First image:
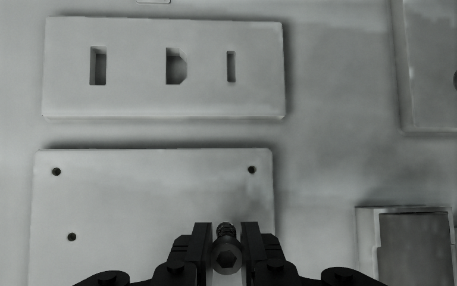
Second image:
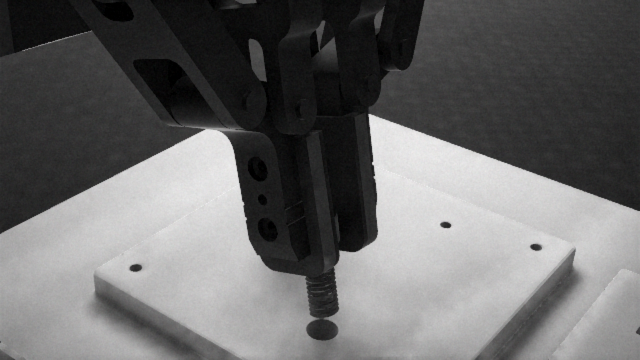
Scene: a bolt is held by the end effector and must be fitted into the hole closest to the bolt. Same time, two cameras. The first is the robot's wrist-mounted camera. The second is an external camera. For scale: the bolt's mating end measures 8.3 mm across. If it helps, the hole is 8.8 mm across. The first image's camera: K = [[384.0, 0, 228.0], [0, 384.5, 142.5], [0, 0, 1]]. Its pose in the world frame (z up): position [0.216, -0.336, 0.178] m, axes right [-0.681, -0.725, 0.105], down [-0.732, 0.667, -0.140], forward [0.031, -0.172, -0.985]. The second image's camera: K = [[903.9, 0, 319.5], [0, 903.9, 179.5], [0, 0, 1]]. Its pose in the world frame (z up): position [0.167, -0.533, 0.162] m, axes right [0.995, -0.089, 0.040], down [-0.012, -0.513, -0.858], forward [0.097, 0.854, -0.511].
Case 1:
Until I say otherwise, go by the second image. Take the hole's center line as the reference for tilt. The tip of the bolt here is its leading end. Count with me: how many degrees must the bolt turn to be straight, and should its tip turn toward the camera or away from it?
14 degrees, away from the camera.
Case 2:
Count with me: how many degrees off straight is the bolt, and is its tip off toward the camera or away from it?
14 degrees, toward the camera.
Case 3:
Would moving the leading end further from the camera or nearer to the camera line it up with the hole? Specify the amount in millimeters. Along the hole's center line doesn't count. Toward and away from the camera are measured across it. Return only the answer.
0.2 mm further
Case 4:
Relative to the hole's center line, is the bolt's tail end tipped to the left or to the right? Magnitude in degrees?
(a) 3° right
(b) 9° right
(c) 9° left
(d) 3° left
c
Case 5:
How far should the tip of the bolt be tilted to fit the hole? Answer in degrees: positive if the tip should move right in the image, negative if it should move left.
-9°
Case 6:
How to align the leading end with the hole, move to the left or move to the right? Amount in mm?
0.3 mm left
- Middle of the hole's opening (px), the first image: [225, 231]
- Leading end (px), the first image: [227, 232]
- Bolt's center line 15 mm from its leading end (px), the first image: [226, 245]
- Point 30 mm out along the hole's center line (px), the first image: [233, 238]
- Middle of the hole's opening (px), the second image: [322, 329]
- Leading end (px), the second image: [324, 311]
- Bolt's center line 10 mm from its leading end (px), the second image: [320, 278]
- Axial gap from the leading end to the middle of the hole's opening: 6.5 mm
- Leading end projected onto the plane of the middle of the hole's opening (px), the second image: [323, 329]
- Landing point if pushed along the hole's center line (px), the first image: [225, 231]
